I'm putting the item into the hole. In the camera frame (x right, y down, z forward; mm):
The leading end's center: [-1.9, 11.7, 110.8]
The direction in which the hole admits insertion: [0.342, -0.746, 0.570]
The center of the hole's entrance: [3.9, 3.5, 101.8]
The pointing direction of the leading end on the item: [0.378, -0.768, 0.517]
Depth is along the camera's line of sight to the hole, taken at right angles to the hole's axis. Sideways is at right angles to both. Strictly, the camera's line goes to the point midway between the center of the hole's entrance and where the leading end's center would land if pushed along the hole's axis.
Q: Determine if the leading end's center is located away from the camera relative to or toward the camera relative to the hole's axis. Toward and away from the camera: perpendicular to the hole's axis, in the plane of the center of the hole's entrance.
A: Away
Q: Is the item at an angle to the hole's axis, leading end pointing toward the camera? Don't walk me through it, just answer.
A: Yes
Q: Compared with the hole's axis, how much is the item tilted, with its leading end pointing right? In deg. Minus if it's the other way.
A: 2
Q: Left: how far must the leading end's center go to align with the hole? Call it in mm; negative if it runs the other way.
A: -2.5
